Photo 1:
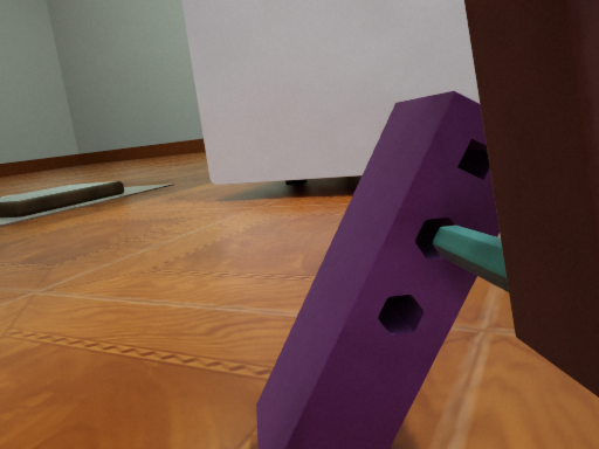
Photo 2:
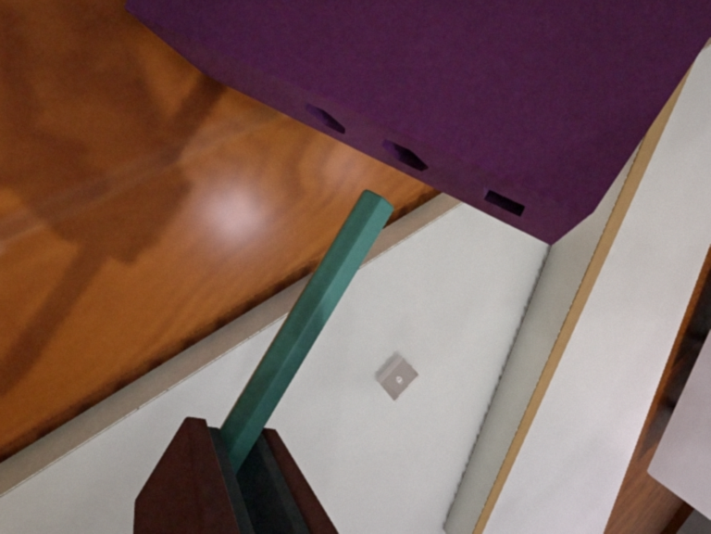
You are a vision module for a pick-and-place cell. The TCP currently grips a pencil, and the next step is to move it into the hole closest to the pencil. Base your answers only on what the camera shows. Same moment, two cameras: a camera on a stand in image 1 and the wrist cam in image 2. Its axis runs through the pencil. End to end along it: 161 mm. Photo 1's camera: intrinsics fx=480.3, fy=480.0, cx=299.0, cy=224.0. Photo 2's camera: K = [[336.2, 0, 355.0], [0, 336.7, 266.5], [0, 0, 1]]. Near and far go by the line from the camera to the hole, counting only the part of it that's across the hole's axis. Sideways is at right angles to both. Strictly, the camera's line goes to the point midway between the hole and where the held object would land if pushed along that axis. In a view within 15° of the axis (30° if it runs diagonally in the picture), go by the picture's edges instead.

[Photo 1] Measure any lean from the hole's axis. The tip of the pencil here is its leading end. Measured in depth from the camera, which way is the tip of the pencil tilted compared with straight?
Away from the camera

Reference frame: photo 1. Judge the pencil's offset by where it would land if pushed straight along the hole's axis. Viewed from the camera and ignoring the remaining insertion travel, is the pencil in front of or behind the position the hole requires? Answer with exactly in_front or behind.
in_front

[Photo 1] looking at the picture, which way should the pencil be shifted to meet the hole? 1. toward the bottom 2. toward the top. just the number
1

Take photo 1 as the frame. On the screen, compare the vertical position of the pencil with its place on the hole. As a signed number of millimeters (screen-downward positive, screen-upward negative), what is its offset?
-0.8 mm

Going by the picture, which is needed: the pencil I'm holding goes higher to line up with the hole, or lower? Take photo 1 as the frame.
lower

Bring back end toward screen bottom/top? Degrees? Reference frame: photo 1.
Toward screen bottom, 2°

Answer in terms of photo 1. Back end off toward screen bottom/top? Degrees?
Toward screen top, 2°

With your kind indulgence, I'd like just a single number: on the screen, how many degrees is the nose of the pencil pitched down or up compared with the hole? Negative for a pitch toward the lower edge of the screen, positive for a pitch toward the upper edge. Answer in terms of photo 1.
-2°
